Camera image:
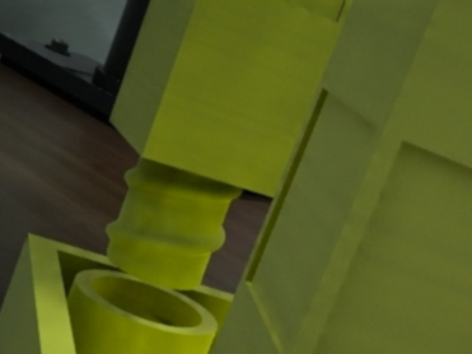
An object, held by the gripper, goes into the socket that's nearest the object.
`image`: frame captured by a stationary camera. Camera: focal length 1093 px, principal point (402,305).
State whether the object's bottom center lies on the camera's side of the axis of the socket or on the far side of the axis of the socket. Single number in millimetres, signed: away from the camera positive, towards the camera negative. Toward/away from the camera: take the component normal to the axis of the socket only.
-3.4
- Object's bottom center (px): (153,270)
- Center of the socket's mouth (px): (147,301)
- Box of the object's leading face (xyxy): [105, 250, 199, 291]
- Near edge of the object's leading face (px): (148,283)
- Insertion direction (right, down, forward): [-0.39, 0.89, 0.21]
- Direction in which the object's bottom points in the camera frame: [-0.38, 0.90, 0.21]
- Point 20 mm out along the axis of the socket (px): (180,217)
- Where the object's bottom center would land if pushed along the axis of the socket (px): (140,303)
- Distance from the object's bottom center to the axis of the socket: 3.6 mm
